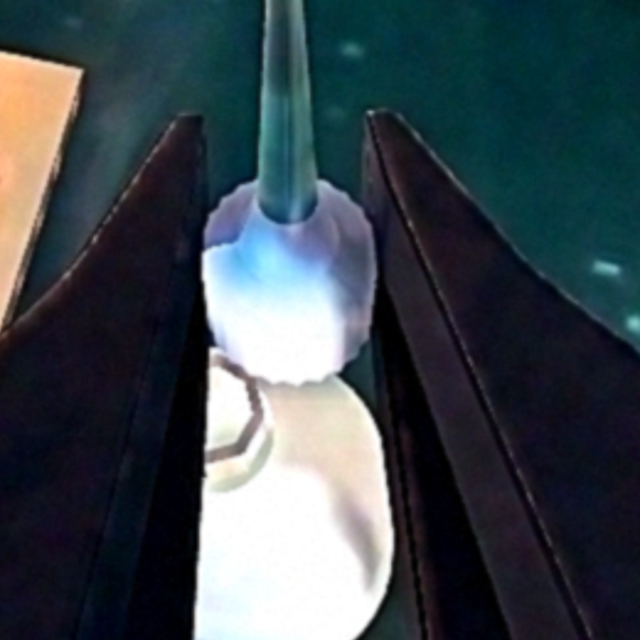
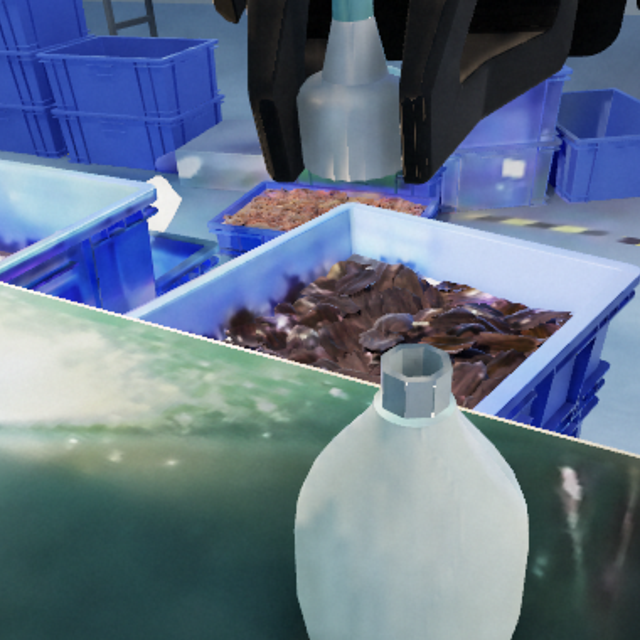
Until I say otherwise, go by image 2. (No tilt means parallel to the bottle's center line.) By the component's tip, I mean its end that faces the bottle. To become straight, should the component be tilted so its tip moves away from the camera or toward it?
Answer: It should be tilted so its tip moves toward the camera.

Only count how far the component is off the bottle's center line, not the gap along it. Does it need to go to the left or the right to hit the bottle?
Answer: right

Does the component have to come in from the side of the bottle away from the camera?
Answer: Yes

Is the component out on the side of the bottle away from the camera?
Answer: Yes
